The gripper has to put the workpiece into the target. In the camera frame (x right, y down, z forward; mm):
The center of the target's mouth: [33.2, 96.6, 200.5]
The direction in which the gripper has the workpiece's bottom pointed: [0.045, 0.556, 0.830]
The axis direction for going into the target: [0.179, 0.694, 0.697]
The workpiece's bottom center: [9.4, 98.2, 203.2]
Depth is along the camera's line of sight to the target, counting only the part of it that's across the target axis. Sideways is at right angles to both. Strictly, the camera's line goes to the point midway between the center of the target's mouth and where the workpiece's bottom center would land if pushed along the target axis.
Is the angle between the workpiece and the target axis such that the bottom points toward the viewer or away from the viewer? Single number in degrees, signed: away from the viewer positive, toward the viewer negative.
13
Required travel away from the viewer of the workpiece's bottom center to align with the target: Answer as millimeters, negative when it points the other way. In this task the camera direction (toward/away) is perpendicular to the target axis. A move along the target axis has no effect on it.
-6.1
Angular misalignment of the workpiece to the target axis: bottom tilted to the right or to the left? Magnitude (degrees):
Left, 5 deg
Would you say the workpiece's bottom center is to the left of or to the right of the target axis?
Left
